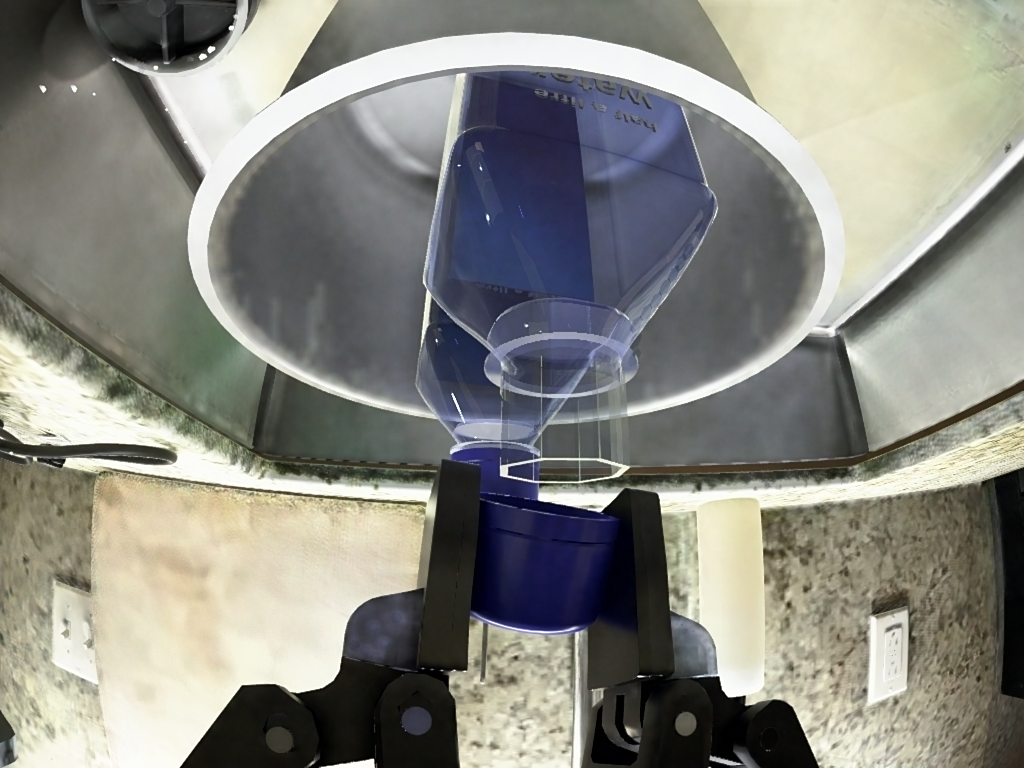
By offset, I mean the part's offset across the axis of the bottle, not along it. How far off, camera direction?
3.5 mm too far from the camera.
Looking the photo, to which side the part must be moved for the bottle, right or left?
Right
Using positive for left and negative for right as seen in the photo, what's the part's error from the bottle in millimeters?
+4.3 mm
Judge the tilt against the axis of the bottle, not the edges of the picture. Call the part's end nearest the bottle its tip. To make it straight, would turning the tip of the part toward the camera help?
No
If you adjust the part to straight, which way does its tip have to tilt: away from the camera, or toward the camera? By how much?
Away from the camera, 11 degrees
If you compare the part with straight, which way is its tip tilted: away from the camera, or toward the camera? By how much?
Toward the camera, 11 degrees
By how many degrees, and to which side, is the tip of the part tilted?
10° to the right
